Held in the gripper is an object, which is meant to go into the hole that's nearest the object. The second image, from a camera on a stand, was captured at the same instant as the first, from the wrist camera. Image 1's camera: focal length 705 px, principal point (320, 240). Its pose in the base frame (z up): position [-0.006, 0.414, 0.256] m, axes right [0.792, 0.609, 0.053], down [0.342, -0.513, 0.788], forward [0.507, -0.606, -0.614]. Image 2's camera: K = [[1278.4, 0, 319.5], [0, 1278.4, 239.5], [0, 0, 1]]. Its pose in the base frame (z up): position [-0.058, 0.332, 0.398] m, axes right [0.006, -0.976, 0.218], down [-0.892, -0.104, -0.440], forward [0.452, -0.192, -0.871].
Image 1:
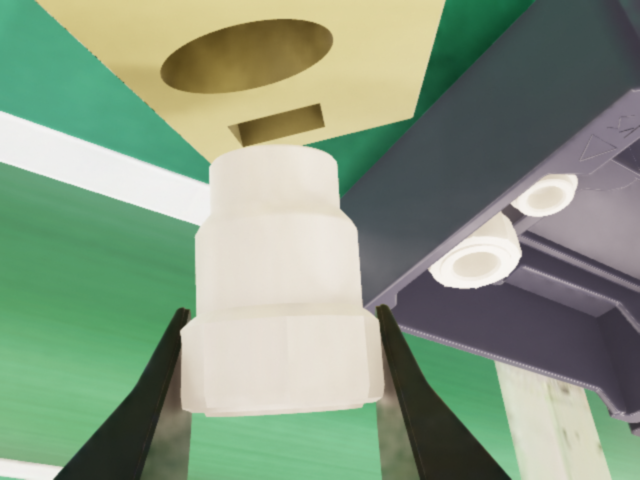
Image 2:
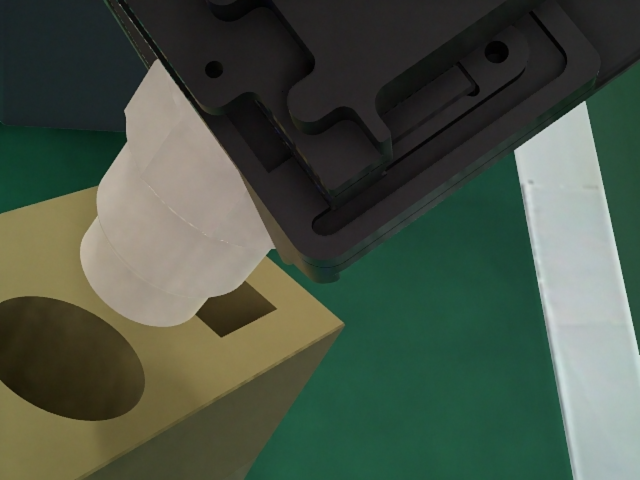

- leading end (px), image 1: (273, 165)
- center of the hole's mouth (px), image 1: (248, 60)
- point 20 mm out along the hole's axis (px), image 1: (268, 146)
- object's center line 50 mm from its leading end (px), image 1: (283, 381)
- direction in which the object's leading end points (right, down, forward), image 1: [-0.06, -0.98, 0.21]
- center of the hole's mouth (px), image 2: (64, 356)
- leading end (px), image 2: (141, 272)
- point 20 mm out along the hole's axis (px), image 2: (99, 289)
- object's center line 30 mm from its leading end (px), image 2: (205, 187)
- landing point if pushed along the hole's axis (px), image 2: (103, 342)
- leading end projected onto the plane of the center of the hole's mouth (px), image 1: (253, 79)

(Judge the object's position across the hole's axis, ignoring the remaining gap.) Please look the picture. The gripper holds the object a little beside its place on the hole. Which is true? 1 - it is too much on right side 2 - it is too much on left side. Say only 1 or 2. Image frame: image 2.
1

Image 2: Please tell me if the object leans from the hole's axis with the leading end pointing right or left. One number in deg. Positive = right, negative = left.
-6

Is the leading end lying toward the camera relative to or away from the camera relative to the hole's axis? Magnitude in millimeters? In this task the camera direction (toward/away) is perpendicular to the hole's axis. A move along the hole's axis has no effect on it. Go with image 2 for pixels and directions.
away, 11 mm

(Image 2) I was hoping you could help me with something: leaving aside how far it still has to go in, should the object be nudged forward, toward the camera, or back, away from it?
forward

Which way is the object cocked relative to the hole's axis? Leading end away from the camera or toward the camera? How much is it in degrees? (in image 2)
away, 10°

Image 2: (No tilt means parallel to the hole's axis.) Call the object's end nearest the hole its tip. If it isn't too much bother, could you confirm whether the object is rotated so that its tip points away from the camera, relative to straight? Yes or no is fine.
Yes

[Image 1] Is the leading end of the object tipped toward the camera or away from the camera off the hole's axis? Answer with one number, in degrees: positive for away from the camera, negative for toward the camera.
6
